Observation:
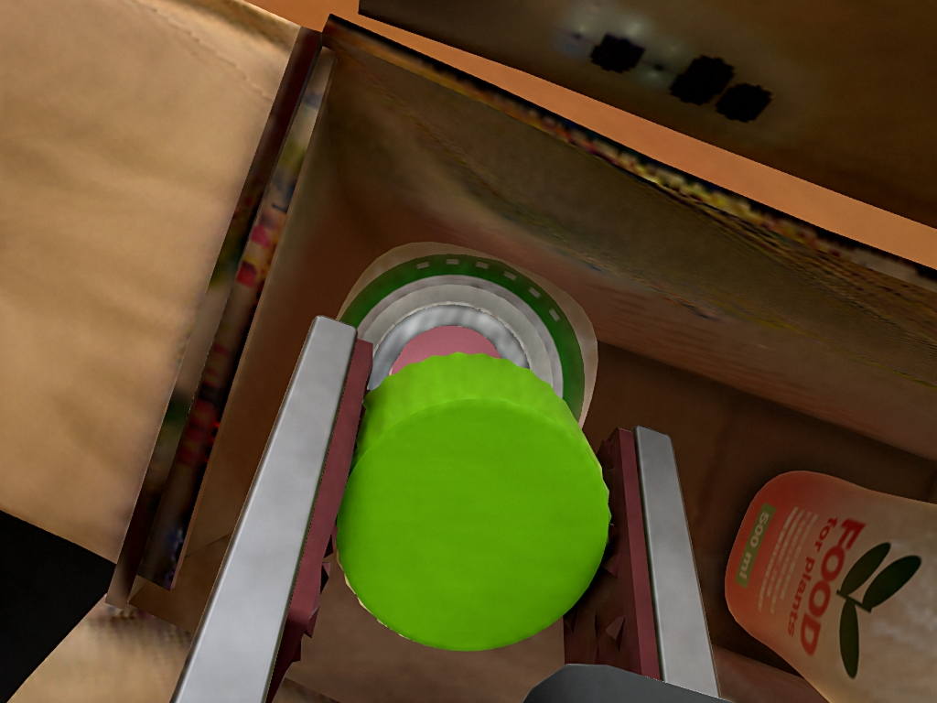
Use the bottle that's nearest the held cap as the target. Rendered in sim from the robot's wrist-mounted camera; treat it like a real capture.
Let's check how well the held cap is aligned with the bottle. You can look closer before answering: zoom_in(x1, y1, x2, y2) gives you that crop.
zoom_in(290, 193, 800, 703)
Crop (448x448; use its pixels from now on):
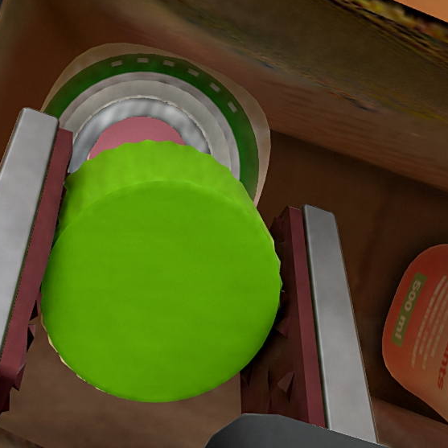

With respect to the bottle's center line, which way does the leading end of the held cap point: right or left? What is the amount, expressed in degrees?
5.1° left

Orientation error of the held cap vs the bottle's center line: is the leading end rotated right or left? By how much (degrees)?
5.1° left

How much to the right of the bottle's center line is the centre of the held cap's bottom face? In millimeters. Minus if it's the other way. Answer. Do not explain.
+1.9

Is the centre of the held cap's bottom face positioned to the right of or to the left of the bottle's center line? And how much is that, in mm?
1.9 mm right

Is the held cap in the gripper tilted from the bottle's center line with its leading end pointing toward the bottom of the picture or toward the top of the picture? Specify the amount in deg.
16.1° up

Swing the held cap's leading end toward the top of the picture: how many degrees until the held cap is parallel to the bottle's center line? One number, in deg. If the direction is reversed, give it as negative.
-16.1

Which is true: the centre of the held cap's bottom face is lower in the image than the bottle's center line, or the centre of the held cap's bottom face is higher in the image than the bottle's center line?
lower
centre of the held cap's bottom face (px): (150, 247)
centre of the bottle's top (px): (140, 169)
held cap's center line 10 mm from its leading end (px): (157, 275)
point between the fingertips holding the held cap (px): (161, 206)
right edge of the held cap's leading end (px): (260, 243)
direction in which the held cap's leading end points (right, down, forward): [-0.09, -0.25, 0.96]
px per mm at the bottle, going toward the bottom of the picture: 5.7

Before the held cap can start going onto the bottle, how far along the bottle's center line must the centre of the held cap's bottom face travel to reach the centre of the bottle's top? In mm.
Unclear from nearly end-on: about 19 to 34 mm. A look from the side would help.
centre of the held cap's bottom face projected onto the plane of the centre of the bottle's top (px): (151, 231)
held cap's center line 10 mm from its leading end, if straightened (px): (150, 254)
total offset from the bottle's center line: 11.1 mm
